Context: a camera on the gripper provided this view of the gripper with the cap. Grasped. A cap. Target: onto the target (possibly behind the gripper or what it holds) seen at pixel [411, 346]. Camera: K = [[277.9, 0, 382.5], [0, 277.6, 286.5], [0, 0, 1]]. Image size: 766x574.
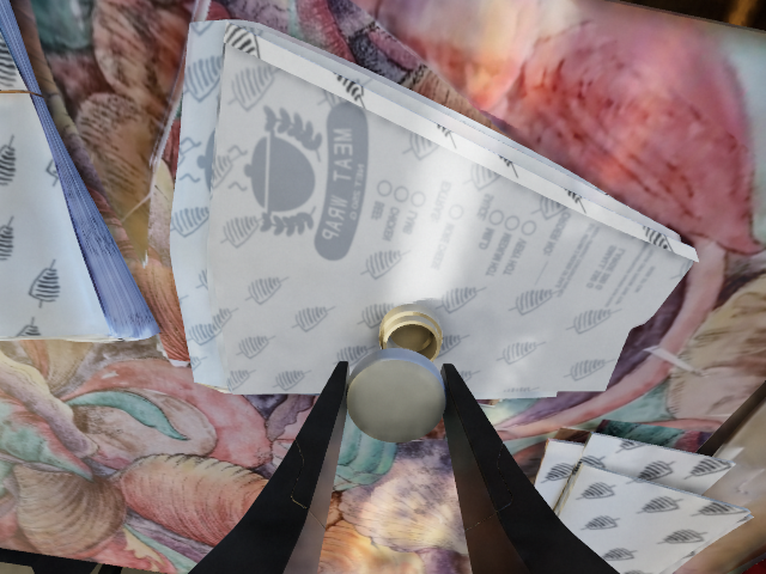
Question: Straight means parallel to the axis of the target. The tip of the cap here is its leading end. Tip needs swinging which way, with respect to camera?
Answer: Toward the camera.

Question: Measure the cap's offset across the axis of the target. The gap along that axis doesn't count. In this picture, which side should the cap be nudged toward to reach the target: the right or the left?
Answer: It should be nudged toward the right.

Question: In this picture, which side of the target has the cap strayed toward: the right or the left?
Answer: It has strayed toward the left.

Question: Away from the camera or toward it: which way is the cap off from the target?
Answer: toward

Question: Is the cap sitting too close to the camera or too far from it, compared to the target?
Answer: Too close

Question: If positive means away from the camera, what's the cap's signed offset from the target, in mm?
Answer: -11.8 mm
